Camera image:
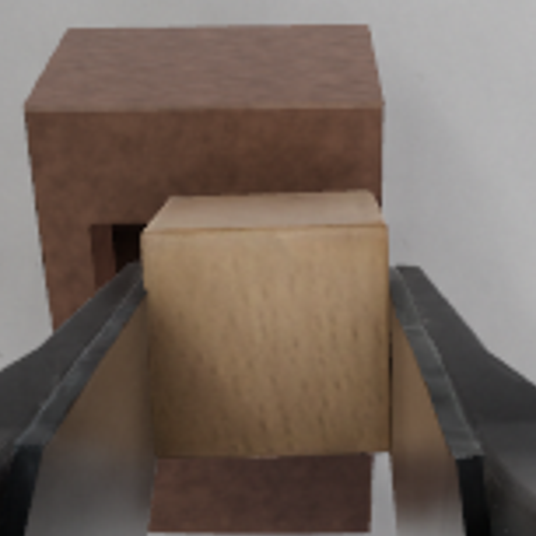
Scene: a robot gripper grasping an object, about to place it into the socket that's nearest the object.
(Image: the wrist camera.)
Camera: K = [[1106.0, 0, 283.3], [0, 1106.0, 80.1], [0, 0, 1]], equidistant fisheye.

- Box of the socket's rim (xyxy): [88, 223, 293, 384]
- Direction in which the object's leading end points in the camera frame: [0.02, -0.04, 1.00]
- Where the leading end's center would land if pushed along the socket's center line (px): (275, 254)
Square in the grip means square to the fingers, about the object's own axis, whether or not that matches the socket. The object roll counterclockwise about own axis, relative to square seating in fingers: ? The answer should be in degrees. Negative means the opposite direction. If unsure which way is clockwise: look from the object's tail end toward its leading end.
1
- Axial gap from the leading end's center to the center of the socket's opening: 1.10 cm
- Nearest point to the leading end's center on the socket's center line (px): (188, 346)
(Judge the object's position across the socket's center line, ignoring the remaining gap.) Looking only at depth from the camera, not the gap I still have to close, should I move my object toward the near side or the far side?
Toward the far side.
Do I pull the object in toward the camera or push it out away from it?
Push it out away from the camera, 11.6 mm.
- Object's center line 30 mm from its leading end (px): (268, 346)
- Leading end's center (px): (274, 291)
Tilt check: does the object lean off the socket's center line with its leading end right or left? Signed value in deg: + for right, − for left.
2
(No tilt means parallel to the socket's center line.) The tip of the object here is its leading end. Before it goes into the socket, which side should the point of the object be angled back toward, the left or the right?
It should be angled back toward the left.
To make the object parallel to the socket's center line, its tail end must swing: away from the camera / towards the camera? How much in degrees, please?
Away, 19°
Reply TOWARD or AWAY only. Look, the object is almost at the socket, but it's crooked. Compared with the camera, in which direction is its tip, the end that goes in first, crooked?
AWAY
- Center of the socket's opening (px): (194, 307)
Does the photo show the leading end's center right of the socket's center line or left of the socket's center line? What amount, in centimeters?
Right, 1.22 cm
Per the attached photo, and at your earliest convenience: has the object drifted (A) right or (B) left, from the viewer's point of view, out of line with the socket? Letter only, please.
A
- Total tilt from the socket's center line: 20°
